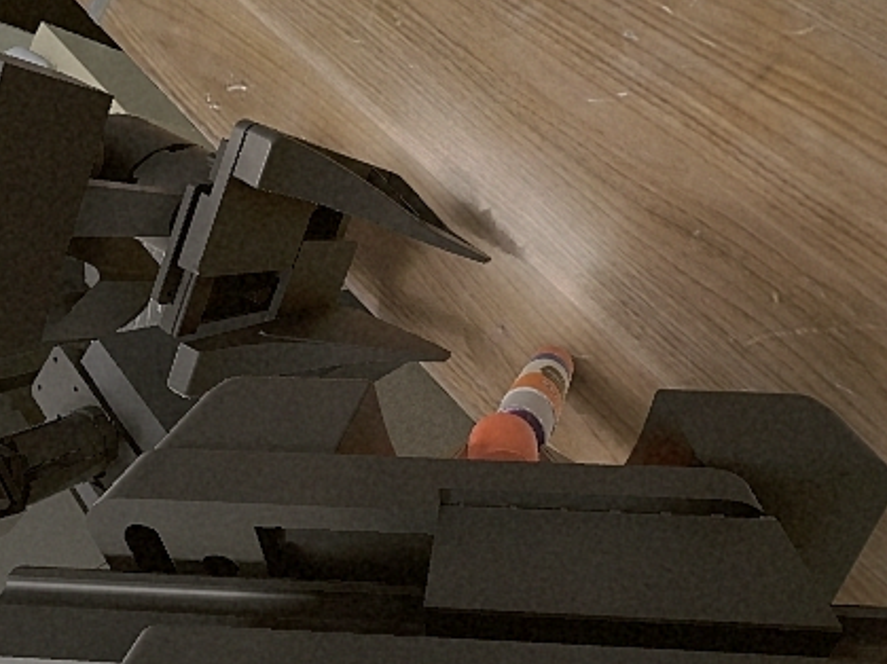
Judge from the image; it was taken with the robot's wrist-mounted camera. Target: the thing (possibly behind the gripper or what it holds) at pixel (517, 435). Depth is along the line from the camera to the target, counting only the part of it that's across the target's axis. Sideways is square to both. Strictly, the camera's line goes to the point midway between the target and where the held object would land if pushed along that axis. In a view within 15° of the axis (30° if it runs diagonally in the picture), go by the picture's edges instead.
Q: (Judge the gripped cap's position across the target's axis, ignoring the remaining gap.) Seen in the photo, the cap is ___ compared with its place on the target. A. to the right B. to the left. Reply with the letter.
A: B
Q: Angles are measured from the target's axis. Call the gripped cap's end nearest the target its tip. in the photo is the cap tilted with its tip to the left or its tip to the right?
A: left
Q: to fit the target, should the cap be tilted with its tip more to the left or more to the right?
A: right
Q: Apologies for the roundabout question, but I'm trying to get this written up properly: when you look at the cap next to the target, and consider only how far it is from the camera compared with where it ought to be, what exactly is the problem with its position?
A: It's too far from the camera
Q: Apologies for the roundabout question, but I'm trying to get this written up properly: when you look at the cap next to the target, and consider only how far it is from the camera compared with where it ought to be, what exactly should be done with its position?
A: Move it closer to the camera
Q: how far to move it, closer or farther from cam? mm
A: closer, 2 mm
